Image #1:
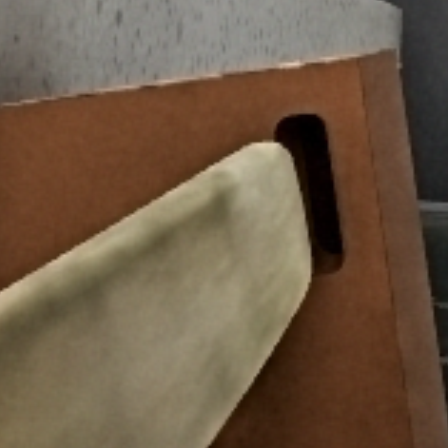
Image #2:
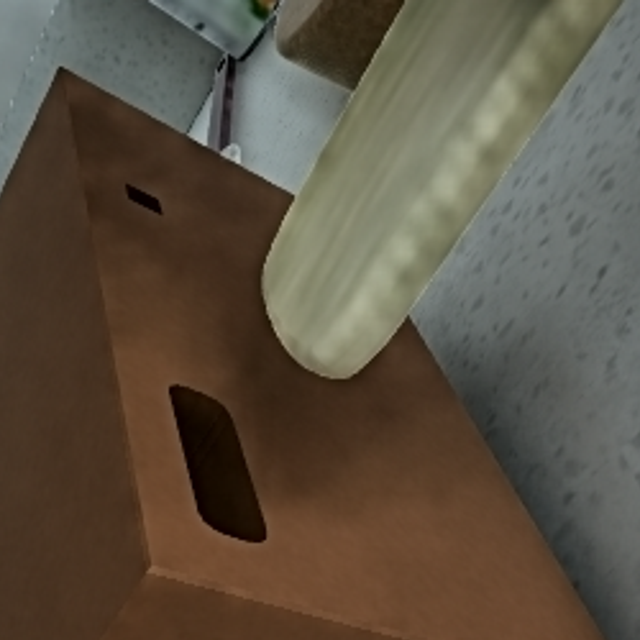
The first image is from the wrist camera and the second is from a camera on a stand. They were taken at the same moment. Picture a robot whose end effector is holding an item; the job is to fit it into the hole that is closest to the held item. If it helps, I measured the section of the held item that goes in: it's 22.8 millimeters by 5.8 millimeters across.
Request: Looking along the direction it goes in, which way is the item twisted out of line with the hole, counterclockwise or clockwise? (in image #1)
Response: It's twisted 2.0° counterclockwise out of line.
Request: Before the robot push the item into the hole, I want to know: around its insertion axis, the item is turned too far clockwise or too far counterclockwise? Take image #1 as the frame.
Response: Too far counterclockwise
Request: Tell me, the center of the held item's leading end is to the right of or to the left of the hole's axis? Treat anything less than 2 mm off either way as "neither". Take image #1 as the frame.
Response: neither
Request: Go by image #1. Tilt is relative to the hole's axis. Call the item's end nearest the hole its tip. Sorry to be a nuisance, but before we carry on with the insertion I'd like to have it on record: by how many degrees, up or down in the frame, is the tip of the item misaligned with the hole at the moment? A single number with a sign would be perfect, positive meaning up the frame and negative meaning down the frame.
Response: +2.9°
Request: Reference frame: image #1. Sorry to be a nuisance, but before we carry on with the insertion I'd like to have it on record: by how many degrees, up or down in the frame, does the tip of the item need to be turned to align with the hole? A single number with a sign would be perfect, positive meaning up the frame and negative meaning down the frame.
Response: -2.9°
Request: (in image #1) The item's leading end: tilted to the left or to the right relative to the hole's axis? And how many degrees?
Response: 0.8° left
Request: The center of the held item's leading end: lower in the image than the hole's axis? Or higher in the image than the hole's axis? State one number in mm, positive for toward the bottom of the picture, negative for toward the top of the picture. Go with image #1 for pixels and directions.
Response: -0.6
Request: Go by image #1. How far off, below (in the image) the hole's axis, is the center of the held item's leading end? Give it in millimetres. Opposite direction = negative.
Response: -0.6
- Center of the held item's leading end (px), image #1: x=287, y=208
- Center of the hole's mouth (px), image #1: x=308, y=195
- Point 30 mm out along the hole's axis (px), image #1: x=257, y=232
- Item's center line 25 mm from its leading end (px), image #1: x=240, y=254
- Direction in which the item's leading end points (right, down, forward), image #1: [0.19, -0.11, 0.98]
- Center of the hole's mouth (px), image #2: x=216, y=458
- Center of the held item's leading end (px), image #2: x=291, y=344
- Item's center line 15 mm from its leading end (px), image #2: x=374, y=214
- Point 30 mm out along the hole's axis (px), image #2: x=375, y=227
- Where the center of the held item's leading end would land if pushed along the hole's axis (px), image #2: x=211, y=460
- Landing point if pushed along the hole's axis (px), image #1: x=312, y=191
